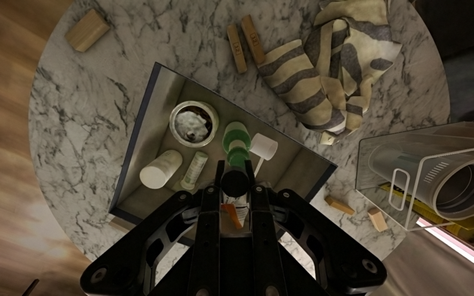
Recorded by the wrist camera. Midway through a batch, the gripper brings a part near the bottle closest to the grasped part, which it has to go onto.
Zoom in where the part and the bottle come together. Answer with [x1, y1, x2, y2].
[180, 120, 280, 220]
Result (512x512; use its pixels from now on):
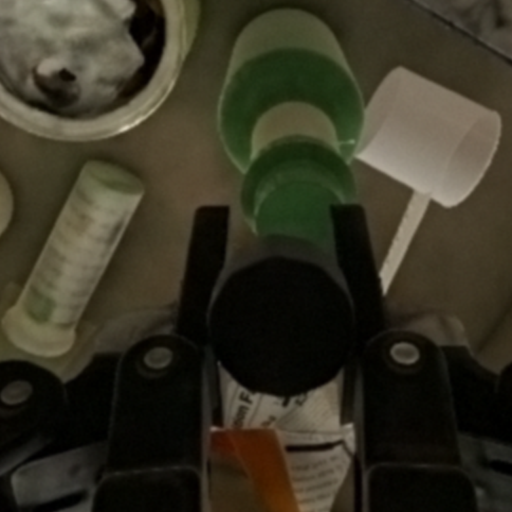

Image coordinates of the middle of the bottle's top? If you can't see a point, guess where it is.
(301,224)

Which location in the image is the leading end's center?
(281,297)

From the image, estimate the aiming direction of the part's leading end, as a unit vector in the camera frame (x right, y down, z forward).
[-0.01, -0.13, 0.99]

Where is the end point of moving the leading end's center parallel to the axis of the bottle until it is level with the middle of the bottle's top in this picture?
(279,211)

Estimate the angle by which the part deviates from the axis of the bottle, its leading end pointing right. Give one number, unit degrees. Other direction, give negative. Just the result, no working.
0

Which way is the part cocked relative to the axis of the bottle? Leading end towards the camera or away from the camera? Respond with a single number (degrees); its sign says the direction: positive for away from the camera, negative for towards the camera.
10

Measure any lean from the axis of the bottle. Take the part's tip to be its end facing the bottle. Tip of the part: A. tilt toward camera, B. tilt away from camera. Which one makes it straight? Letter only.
A

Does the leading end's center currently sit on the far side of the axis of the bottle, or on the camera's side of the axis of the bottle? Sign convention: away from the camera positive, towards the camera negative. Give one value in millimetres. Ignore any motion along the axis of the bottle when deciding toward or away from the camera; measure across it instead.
-3.4

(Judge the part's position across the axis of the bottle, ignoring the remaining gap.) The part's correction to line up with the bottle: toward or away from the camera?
Away

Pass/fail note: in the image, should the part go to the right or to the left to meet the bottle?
To the right

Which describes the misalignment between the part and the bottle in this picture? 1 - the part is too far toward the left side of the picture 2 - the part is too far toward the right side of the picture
1
